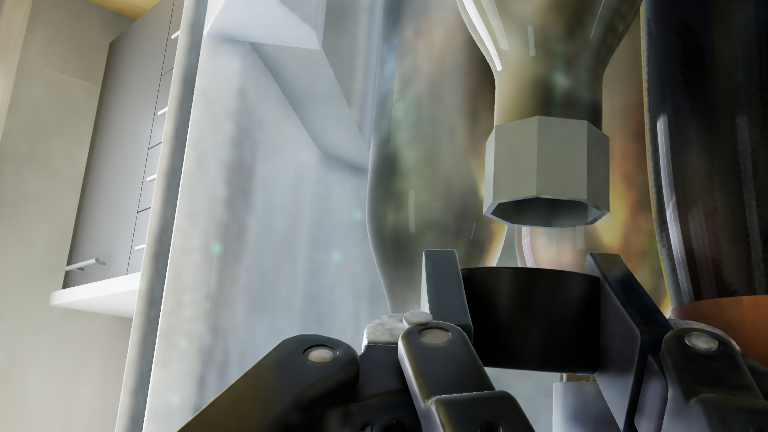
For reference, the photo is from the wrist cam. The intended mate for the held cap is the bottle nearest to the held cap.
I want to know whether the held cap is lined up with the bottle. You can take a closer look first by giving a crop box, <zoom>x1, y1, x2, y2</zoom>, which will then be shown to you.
<zoom>360, 122, 670, 432</zoom>
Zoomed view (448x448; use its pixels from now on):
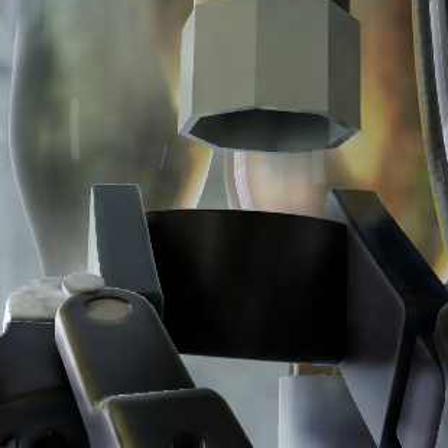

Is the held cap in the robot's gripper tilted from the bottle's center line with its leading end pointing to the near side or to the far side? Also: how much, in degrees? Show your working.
If it were straight, the held cap would be seen about 79° from end-on
It's seen about 85° from end-on
Its back end leans 85 - 79 = 6° to the far side, so its leading end points to the near side
Answer: near side, 6°

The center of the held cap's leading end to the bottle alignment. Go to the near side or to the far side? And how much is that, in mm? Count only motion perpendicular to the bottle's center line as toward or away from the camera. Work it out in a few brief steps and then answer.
Leading end at (241, 220), bottle at (265, 132)
Gap along the axis ≈ 11.3 mm
Pushed straight on, it lands at (243, 146)
Its miss has a component of 13.4 px to the far side
Scale that way ≈ 1.77 px/mm
Offset = 13.4 / 1.77 = 7.6 mm
Answer: near side, 7.6 mm
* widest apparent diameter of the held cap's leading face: 213 px
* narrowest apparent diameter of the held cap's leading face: 20 px
